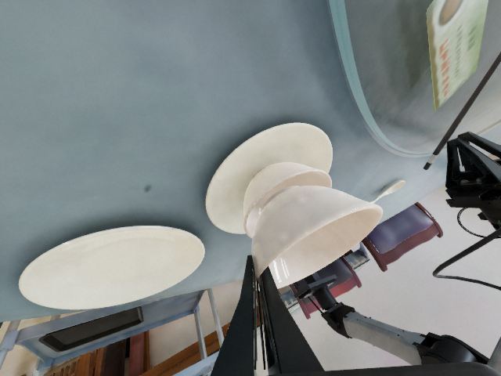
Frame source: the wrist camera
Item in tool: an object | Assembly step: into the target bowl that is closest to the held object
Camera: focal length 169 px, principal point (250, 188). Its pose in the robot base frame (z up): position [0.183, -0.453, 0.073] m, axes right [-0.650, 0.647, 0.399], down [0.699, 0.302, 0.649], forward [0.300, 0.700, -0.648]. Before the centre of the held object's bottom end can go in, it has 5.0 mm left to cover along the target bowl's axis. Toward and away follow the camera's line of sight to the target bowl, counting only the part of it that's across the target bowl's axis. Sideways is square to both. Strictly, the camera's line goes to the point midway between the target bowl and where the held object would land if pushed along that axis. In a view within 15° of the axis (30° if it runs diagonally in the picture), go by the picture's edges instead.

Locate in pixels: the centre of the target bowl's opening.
(289, 210)
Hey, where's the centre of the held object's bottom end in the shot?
(283, 204)
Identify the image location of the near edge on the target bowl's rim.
(273, 187)
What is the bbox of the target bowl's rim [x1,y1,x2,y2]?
[246, 172, 329, 239]
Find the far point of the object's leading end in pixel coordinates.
(290, 214)
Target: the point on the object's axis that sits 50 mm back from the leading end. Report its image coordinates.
(314, 250)
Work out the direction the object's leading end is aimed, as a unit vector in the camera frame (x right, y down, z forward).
[-0.38, -0.66, 0.65]
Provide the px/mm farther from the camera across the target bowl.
0.4
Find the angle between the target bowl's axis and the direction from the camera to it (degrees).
63.0°
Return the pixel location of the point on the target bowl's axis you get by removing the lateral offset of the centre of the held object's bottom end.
(292, 213)
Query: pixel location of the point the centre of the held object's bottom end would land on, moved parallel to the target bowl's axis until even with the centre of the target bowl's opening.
(280, 201)
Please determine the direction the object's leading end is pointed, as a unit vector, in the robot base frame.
[-0.02, 0.01, -1.00]
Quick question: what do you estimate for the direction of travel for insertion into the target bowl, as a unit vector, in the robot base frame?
[0.00, 0.00, -1.00]
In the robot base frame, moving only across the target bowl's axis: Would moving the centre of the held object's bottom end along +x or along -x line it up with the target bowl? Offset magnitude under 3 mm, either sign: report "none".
+x
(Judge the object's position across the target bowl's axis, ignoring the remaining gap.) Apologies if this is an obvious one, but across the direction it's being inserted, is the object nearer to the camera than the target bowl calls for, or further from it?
nearer
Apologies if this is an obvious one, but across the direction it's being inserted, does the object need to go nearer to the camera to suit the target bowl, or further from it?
further
